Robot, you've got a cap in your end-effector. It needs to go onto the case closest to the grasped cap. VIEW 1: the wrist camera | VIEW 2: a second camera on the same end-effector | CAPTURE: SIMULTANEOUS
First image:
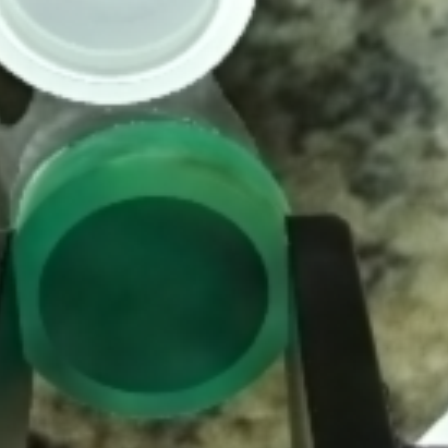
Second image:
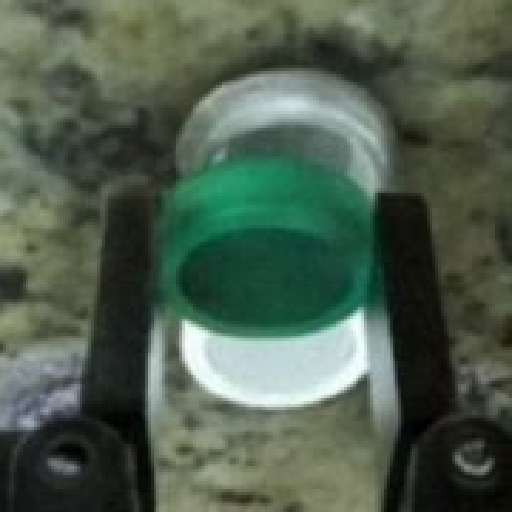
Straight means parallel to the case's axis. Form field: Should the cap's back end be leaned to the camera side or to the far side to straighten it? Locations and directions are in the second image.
The back end should be leaned 6° to the camera side.

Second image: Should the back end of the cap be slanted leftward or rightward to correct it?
It should be slanted rightward.

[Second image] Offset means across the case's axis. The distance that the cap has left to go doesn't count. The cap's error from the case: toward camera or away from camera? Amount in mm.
Away from camera, 1.1 mm.

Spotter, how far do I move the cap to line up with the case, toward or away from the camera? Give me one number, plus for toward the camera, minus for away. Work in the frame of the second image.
+1.1 mm

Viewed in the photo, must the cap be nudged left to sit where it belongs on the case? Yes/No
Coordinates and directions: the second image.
No
